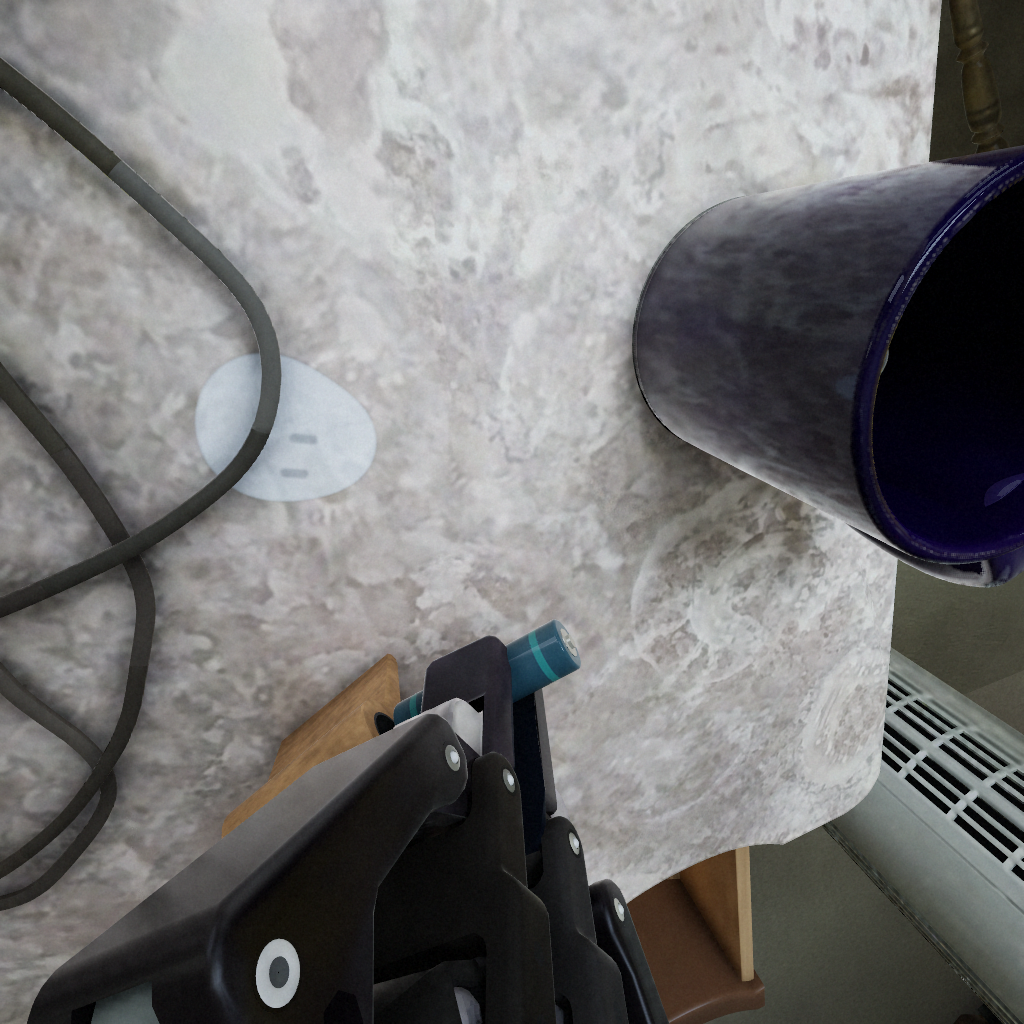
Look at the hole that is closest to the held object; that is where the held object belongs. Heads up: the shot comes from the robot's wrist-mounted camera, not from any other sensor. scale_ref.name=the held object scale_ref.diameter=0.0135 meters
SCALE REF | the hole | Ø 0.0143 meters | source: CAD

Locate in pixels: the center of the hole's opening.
[394, 736]
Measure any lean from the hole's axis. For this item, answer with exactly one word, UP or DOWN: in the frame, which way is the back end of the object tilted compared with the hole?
DOWN
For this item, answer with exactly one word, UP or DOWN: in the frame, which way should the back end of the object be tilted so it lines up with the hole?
UP
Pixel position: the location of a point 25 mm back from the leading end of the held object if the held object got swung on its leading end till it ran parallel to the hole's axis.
[480, 667]
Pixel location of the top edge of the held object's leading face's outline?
[395, 704]
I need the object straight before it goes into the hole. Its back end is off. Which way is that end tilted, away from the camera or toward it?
Toward the camera.
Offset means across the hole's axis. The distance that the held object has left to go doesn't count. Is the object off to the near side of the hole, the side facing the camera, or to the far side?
near
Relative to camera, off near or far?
Near
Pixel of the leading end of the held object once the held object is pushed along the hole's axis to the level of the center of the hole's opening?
[392, 740]
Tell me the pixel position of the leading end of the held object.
[406, 728]
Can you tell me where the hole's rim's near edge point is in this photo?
[386, 743]
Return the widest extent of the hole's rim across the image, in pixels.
54
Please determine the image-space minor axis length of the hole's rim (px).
20
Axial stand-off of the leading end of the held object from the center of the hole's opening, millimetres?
5.1 mm
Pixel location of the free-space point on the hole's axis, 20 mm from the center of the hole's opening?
[451, 689]
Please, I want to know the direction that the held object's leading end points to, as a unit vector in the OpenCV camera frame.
[-0.84, 0.50, 0.20]
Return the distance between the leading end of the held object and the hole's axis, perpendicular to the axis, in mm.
2.8
